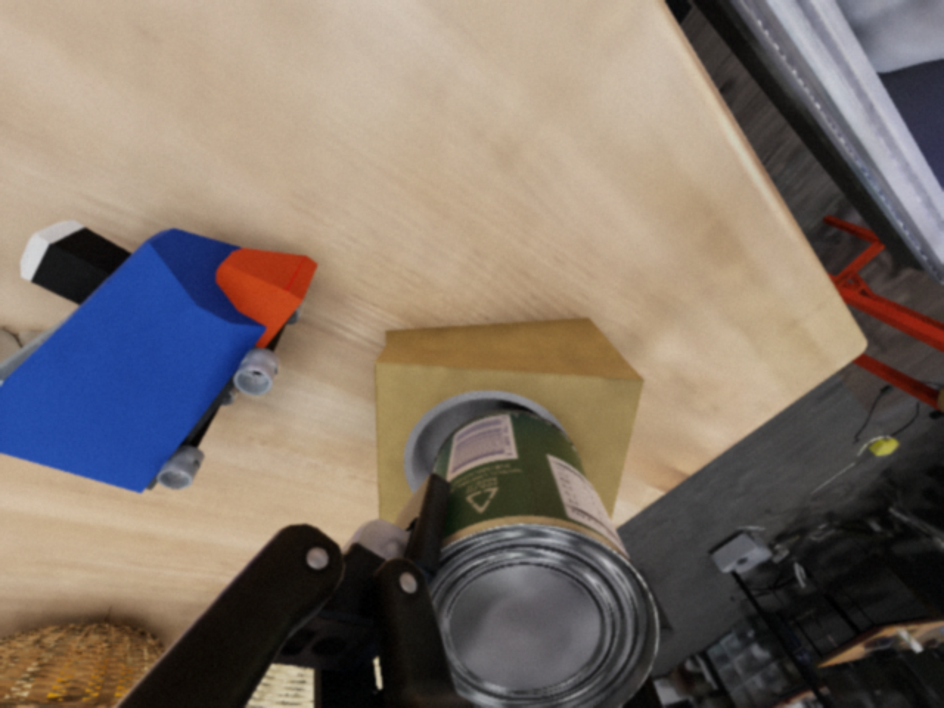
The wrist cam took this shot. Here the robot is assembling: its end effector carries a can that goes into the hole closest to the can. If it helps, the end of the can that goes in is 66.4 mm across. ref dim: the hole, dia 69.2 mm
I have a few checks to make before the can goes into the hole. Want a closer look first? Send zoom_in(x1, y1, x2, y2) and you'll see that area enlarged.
zoom_in(230, 248, 690, 708)
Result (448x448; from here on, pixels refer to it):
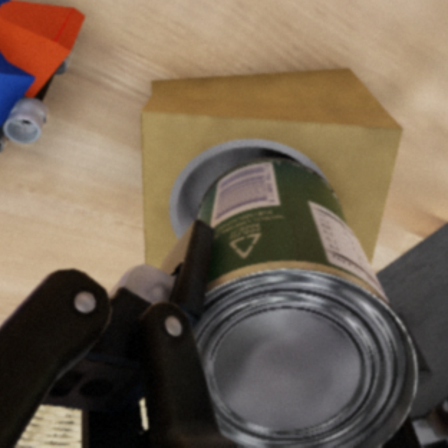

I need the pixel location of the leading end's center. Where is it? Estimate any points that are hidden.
(269, 225)

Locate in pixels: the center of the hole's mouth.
(251, 213)

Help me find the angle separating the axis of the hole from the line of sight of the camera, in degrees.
36.6

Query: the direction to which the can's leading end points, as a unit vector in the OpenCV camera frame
[0.03, -0.22, 0.98]

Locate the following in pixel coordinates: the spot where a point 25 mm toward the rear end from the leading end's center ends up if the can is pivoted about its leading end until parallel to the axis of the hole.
(272, 266)

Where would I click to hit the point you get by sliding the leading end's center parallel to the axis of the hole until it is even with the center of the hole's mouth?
(269, 219)

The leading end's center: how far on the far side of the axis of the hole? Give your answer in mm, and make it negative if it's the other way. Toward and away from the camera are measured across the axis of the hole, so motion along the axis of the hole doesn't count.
3.4

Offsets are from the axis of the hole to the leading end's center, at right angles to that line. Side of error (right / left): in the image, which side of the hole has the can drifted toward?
Right

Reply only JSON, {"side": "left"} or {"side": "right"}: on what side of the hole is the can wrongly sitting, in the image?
{"side": "right"}

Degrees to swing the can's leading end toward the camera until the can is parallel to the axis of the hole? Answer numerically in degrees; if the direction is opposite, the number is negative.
7.6
